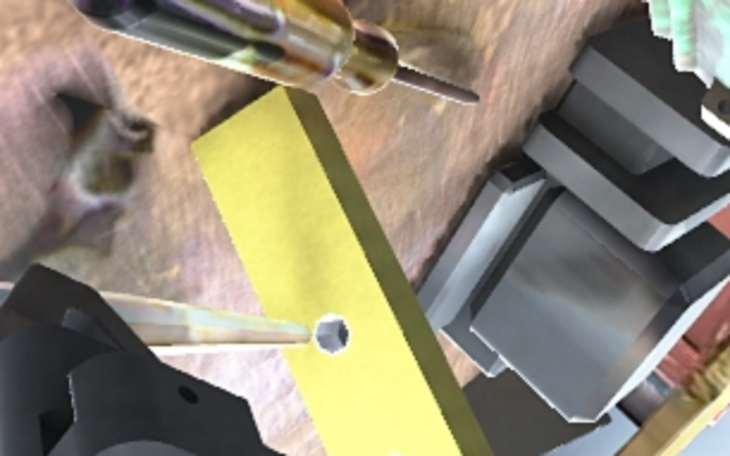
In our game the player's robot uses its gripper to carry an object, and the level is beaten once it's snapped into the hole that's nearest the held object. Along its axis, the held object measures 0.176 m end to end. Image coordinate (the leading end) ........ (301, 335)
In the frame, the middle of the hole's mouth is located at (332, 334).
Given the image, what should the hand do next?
Swing the object's rear end 4° toward the bottom of the picture and 6° toward the viewer, pivoting on its leading end. Shift the object 5 mm toward the viewer. Then guide it straight in.
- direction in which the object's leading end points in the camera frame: [0.53, 0.16, 0.84]
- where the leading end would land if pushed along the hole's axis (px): (316, 334)
